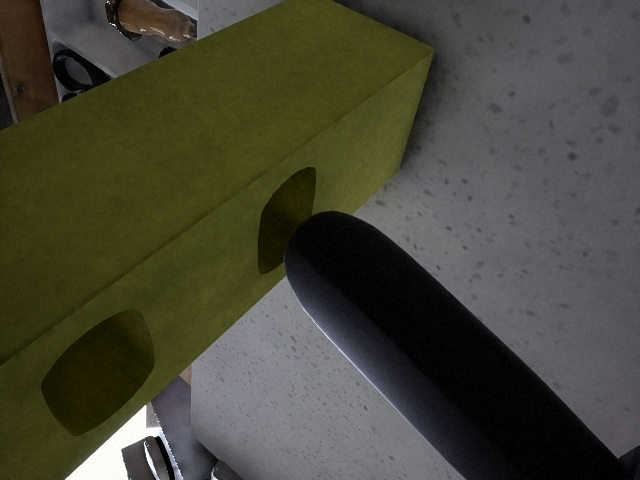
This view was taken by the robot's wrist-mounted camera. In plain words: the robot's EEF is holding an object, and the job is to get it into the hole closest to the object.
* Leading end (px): (297, 229)
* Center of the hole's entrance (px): (287, 222)
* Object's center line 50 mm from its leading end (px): (450, 379)
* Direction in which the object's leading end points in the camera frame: [-0.68, -0.66, 0.33]
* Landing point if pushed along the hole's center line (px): (288, 223)
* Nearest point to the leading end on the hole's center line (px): (296, 229)
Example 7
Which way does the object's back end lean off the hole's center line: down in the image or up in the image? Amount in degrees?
Down, 10.2°
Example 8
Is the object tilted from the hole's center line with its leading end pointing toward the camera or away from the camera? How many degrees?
Away, 0.3°
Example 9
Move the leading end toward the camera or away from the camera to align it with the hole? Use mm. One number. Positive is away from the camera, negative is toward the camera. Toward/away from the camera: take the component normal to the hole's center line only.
-0.7
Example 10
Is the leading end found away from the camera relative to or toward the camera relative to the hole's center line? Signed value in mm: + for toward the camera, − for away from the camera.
-0.7
